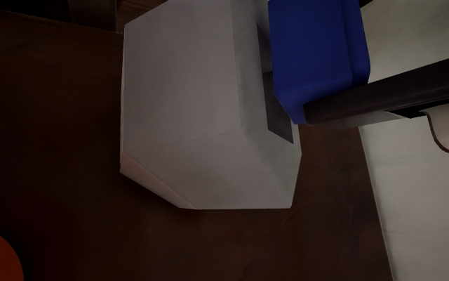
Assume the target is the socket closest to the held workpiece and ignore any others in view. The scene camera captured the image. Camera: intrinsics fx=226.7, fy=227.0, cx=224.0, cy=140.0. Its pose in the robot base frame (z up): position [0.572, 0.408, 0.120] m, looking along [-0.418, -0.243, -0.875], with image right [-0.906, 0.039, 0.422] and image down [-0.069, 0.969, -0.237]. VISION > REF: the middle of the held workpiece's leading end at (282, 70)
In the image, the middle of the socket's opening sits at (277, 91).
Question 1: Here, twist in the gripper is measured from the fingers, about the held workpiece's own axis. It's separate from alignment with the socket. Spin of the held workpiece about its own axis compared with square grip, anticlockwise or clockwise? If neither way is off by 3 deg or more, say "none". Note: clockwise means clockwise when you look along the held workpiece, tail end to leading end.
clockwise
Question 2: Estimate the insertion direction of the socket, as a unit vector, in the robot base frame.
[0.60, 0.00, -0.80]
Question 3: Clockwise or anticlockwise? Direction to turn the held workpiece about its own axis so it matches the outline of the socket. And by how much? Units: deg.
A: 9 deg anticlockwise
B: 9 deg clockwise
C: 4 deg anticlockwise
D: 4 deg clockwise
C
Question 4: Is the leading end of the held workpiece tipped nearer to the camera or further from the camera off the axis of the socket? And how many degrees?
1 deg nearer
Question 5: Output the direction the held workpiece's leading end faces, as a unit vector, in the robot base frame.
[0.62, -0.02, -0.78]
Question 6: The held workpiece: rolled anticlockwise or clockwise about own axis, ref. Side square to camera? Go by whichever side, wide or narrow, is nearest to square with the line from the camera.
clockwise
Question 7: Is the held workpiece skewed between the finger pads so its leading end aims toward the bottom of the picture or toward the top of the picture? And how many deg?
1 deg up
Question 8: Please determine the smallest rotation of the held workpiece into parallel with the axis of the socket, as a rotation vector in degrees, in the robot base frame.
[1, 2, 1]
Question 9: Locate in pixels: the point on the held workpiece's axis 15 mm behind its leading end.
(328, 58)
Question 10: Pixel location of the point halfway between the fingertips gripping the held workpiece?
(312, 65)
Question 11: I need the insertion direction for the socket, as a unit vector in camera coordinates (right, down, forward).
[-0.88, 0.15, 0.45]
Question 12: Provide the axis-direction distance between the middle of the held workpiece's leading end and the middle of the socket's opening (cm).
0.28
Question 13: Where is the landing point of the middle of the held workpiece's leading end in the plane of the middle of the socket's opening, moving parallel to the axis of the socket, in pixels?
(274, 72)
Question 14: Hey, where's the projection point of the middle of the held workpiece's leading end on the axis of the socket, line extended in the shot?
(285, 89)
